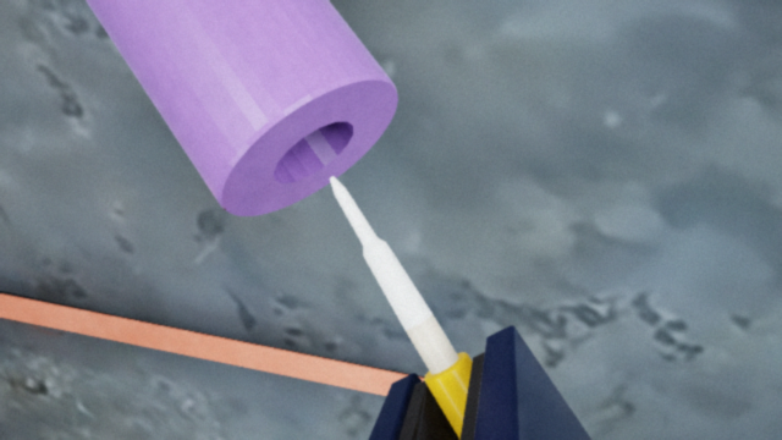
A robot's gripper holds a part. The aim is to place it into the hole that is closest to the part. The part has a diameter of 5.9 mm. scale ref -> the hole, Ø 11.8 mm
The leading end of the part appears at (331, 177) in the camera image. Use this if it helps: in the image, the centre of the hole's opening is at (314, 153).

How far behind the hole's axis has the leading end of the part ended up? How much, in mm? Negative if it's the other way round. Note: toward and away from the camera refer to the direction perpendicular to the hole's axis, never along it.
-3.1

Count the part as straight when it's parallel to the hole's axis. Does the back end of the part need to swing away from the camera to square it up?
No

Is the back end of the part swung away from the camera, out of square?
Yes

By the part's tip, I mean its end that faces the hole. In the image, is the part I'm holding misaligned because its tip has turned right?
Yes

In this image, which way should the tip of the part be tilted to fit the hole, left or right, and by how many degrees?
Left, 5 degrees

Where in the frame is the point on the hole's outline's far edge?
(324, 166)

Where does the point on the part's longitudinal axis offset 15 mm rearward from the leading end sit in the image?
(396, 285)

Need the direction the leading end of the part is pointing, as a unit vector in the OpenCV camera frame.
[-0.52, -0.86, 0.03]

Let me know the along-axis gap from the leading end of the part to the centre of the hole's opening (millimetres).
5.0 mm

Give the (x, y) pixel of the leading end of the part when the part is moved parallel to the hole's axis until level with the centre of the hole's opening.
(308, 145)
